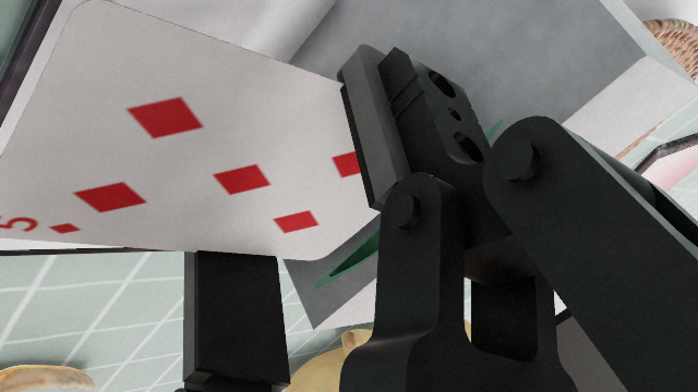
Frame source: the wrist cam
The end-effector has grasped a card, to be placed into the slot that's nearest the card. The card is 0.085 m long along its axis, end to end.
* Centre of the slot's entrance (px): (401, 221)
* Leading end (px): (386, 202)
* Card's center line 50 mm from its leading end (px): (209, 170)
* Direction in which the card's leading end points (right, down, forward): [0.71, 0.13, 0.69]
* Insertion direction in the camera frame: [0.67, 0.04, 0.74]
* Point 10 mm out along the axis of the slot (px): (376, 220)
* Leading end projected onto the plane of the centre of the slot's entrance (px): (400, 203)
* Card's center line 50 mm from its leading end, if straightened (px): (217, 193)

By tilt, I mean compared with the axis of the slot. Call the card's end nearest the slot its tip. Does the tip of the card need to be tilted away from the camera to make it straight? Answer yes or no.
yes

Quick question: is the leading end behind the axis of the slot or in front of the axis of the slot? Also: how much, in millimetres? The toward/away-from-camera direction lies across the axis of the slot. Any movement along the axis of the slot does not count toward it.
Behind, 0.6 mm
